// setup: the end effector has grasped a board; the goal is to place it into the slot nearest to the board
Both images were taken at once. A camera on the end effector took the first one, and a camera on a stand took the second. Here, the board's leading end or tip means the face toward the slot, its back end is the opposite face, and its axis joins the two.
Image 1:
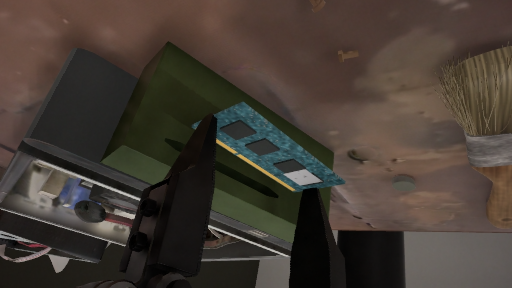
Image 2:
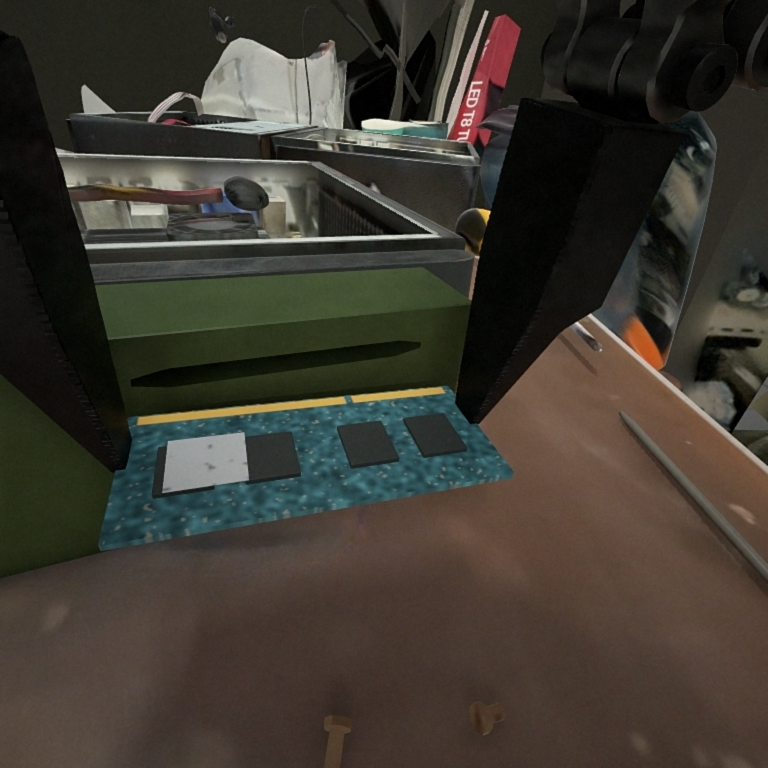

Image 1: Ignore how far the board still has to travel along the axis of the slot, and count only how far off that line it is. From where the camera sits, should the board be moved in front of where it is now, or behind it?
in front
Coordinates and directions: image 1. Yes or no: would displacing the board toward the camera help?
Yes
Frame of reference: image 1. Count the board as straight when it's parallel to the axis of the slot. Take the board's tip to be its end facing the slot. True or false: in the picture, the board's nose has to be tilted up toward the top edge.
False
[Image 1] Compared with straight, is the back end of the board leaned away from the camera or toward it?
Away from the camera
